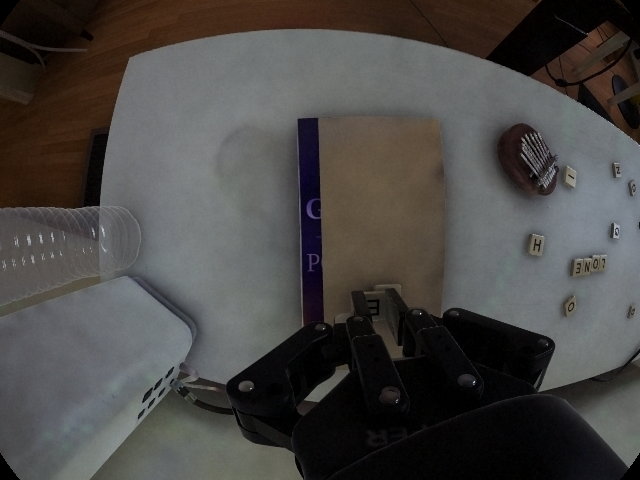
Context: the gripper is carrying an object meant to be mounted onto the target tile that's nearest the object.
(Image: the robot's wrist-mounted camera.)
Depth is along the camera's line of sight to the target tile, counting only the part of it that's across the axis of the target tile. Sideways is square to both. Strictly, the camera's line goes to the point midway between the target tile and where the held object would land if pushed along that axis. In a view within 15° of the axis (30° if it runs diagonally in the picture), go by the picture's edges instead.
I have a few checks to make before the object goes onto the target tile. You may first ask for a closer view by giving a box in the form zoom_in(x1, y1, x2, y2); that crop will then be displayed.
zoom_in(320, 220, 430, 330)
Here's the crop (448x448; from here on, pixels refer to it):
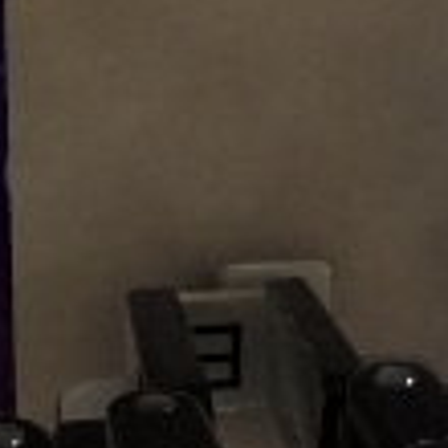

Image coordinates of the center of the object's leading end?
(211, 346)

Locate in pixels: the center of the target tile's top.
(275, 321)

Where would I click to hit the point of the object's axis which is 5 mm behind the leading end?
(216, 356)

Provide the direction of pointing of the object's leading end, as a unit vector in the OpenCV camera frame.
[0.01, -0.08, 1.00]

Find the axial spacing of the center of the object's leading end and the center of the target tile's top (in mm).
9.4 mm

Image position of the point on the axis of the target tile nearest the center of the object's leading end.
(285, 338)

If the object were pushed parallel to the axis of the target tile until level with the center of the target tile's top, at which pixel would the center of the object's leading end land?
(204, 328)

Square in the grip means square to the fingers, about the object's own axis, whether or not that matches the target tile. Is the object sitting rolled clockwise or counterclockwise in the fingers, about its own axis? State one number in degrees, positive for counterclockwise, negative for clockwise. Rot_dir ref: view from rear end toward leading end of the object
-2

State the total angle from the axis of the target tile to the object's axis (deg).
3°
